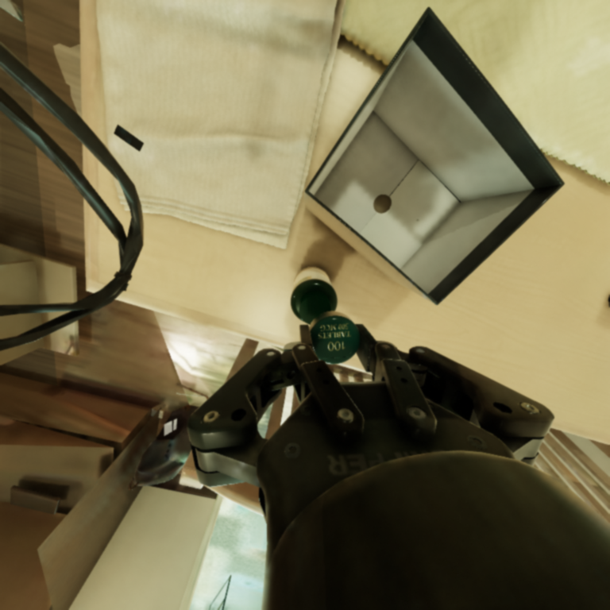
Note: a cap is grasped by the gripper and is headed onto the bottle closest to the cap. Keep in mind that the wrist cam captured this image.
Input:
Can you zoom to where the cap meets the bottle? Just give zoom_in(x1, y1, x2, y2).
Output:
zoom_in(280, 280, 380, 380)
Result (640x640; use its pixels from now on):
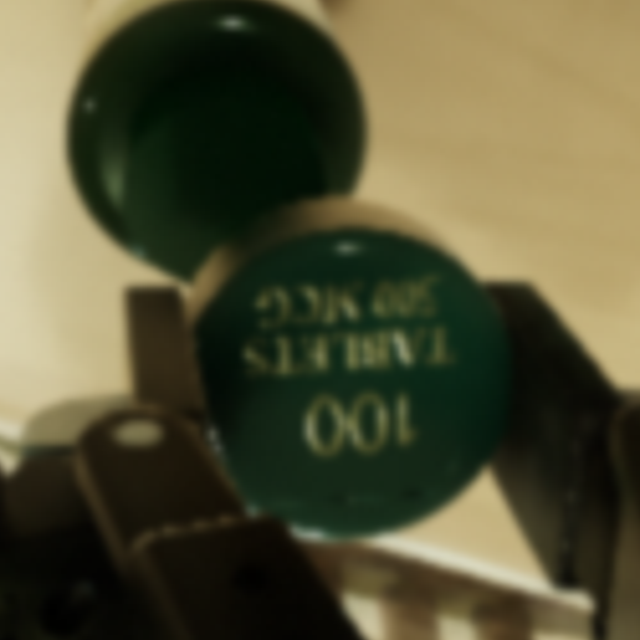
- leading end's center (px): (330, 344)
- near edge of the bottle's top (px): (204, 99)
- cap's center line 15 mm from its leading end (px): (349, 394)
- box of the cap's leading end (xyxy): [177, 197, 484, 483]
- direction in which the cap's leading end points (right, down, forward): [-0.02, -0.25, 0.97]
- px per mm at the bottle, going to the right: 6.7
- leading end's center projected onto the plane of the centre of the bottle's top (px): (304, 242)
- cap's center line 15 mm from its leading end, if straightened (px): (346, 406)
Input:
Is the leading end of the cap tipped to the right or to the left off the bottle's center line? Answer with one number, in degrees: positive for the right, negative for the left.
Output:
-2
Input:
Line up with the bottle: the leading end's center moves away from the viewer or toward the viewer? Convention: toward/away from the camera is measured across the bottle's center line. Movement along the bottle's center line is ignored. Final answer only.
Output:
toward
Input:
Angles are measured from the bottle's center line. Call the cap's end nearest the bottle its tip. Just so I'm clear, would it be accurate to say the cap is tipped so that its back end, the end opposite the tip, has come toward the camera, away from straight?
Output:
Yes
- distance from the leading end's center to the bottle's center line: 14.2 mm
